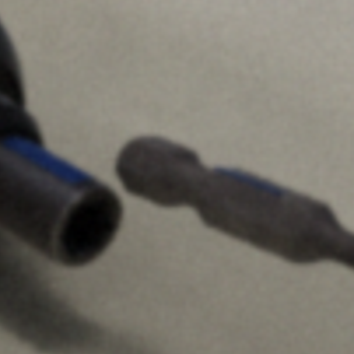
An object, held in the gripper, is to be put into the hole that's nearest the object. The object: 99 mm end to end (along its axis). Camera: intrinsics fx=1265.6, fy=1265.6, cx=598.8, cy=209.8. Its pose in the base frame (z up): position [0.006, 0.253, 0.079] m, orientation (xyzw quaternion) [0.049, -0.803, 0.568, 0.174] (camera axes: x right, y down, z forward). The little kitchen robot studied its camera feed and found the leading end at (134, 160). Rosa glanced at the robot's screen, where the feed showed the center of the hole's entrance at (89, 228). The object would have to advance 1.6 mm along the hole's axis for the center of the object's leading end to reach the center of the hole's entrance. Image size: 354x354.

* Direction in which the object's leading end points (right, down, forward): [-0.88, -0.32, 0.36]
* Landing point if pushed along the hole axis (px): (123, 154)
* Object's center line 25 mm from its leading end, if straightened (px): (306, 255)
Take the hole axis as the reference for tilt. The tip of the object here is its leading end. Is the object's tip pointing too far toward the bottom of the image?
Yes
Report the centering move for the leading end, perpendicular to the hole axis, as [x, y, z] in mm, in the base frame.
[1.4, 2.2, -8.9]
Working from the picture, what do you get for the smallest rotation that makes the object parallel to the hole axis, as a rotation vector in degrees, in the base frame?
[-3, -5, 1]
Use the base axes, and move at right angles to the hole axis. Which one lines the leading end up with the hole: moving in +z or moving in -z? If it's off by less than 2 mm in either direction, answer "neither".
-z
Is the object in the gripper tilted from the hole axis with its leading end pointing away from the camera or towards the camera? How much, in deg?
Away, 4°
